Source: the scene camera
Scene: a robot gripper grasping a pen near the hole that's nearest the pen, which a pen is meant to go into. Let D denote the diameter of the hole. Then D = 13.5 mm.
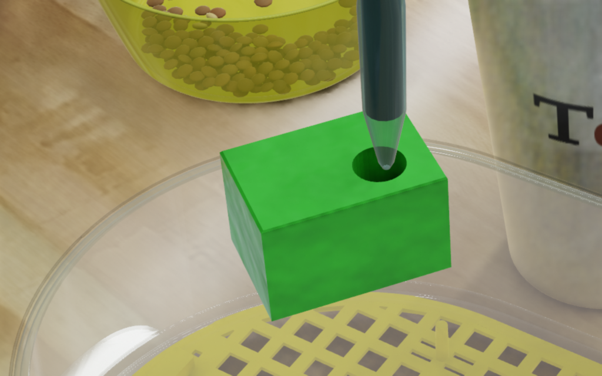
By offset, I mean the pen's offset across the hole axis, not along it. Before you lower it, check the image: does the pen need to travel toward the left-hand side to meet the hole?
Yes
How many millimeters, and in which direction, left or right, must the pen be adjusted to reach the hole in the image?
1.7 mm, left
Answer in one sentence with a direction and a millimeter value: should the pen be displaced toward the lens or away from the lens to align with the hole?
It should be displaced 4.2 mm away from the lens.
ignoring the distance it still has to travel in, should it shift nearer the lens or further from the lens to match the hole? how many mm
further from the lens, 4.2 mm
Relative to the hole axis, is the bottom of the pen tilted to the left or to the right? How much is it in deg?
1 degree left
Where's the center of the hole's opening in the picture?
(379, 164)
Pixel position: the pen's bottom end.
(386, 167)
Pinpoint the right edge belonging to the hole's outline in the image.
(406, 162)
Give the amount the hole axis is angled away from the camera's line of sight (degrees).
49
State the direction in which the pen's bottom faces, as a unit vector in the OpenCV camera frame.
[0.05, 0.76, 0.64]
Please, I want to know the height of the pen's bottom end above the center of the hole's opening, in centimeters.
0.24
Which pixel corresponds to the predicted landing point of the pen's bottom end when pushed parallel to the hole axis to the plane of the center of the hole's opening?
(386, 174)
